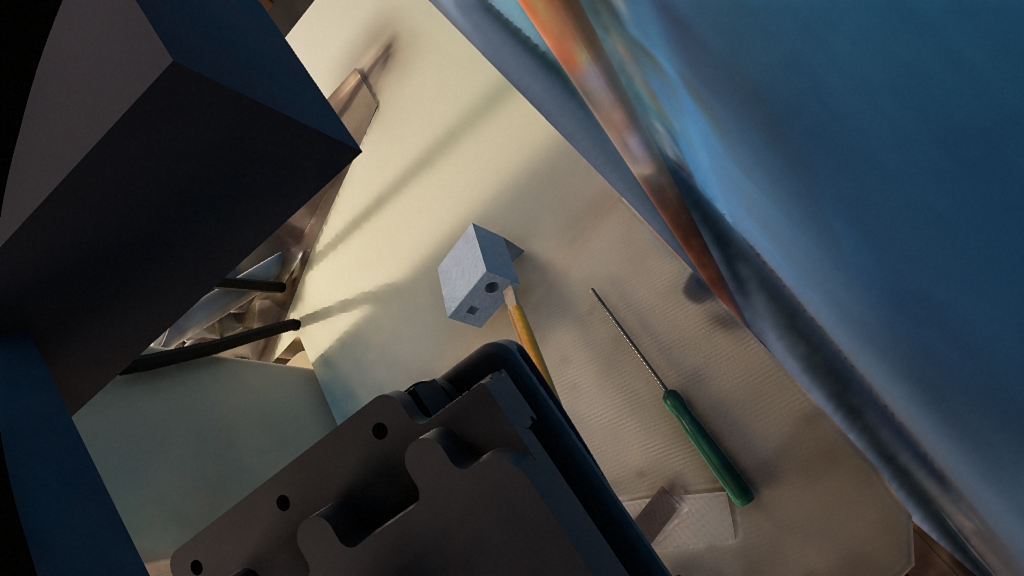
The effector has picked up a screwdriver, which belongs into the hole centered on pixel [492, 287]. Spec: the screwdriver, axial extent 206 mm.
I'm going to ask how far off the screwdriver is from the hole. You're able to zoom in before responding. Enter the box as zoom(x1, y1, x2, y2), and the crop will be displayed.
zoom(470, 250, 570, 350)
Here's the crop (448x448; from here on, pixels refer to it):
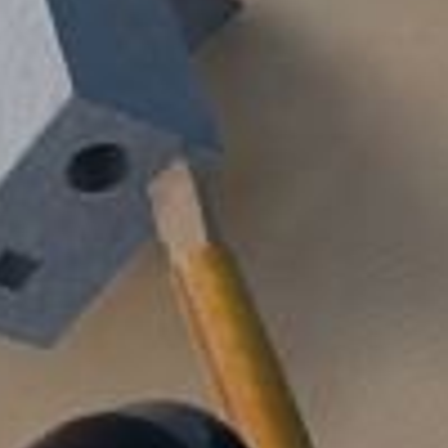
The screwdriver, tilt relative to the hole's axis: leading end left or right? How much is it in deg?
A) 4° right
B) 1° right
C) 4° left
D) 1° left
C
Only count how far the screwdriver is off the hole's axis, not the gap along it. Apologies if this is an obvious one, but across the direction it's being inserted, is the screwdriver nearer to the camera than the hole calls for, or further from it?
further
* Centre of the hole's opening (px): (99, 167)
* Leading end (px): (167, 171)
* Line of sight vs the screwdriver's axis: 45°
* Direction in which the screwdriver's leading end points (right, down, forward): [-0.29, -0.65, 0.70]
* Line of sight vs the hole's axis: 45°
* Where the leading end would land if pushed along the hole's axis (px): (163, 158)
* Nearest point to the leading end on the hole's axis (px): (103, 181)
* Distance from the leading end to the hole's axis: 7.2 mm
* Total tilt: 4°
